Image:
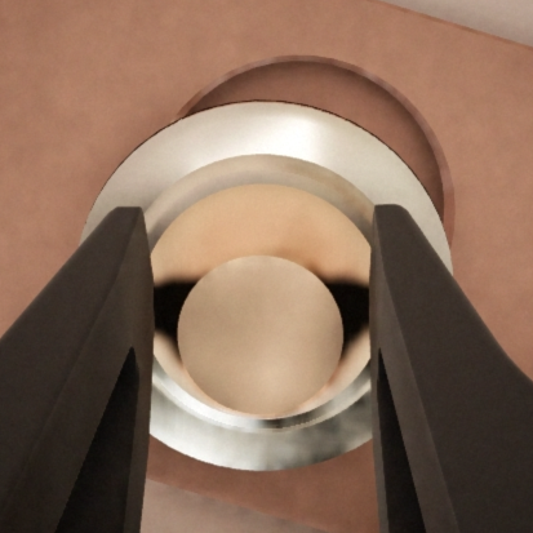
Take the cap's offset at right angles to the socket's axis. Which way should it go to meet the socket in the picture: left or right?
Right

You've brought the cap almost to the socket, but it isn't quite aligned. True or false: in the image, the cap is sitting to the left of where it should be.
True

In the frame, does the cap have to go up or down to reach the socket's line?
It has to go up in the frame.

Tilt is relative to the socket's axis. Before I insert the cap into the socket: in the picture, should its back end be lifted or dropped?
Lifted

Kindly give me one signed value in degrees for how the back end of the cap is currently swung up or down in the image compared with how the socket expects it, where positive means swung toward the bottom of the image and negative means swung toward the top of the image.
+6°

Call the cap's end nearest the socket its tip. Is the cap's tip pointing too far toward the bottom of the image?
No
